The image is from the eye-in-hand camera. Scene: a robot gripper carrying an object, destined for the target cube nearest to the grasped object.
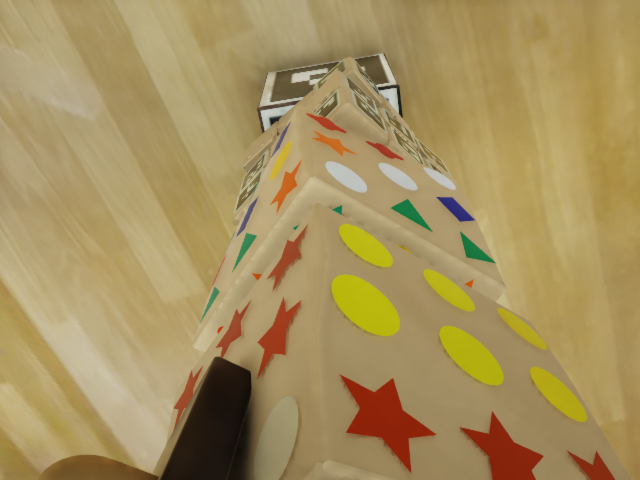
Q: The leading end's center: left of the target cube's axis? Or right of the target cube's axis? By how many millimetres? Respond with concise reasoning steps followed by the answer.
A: Leading end at [352, 355], target cube at [345, 322]
Gap along the axis ≈ 18.9 mm
Pushed straight on, it lands at [347, 303]
Its miss has a component of 3.6 px right
Scale that way ≈ 4.11 px/mm
Offset = 3.6 / 4.11 = 0.9 mm
Final answer: Right, 0.9 mm

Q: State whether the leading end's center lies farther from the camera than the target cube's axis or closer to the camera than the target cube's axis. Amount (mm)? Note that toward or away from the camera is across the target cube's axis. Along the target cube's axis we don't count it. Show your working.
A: Leading end at [352, 355], target cube at [345, 322]
Gap along the axis ≈ 18.9 mm
Pushed straight on, it lands at [347, 303]
Its miss has a component of 18.0 px closer to the camera
Scale that way ≈ 3.34 px/mm
Offset = 18.0 / 3.34 = 5.4 mm
Final answer: Closer, 5.4 mm

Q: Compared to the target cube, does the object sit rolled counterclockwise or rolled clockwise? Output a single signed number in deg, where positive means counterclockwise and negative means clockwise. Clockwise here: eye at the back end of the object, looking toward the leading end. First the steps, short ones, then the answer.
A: Across its leading end, its midline runs from [238, 302] to [450, 400]
Matched to the target cube, that would run from [237, 304] to [451, 398]
So it's rolled about 1° clockwise
Final answer: -1

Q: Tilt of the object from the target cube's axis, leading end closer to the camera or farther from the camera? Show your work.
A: If it were straight, the object would be seen about 40° from end-on
It's seen about 43° from end-on
Its back end leans 43 - 40 = 3° farther from the camera, so its leading end points closer to the camera
Final answer: Closer

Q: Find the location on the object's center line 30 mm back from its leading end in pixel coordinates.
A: [371, 474]

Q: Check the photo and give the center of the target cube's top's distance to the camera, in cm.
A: 15.2 cm

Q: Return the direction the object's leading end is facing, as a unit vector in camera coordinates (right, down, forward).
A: [-0.07, -0.53, 0.85]

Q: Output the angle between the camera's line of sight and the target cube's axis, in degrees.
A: 37 degrees

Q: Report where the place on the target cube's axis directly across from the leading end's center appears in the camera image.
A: [349, 374]
